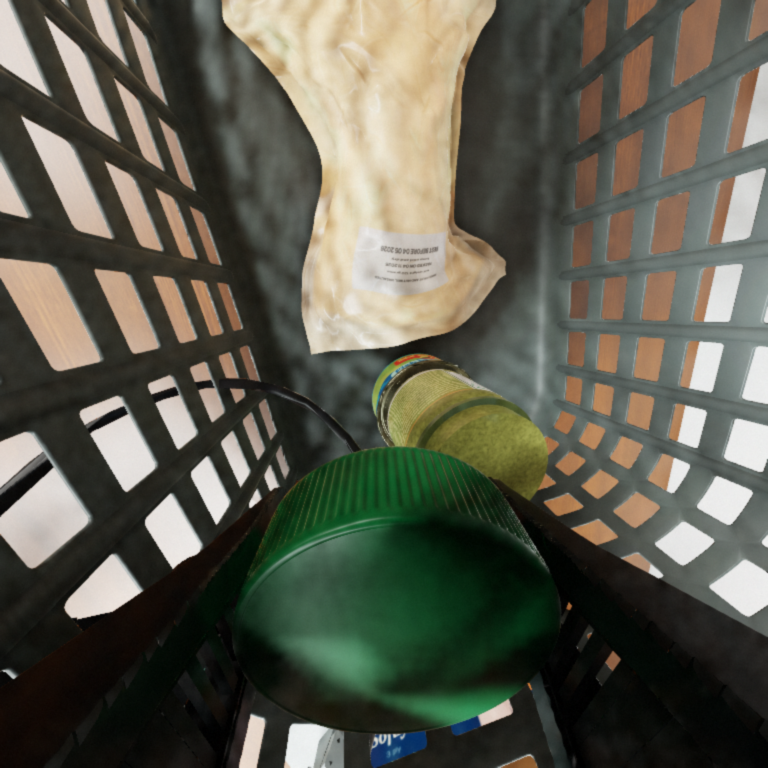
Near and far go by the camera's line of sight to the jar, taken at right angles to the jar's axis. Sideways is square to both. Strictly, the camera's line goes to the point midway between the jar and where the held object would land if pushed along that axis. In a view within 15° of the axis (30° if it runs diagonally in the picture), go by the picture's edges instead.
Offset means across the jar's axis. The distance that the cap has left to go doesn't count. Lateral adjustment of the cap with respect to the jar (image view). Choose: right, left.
Right

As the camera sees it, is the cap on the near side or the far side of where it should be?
the near side

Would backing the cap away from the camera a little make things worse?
No

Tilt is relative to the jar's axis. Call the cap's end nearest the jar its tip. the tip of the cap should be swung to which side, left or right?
left

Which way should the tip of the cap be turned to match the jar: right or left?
Left

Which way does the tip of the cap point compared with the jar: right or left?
Right
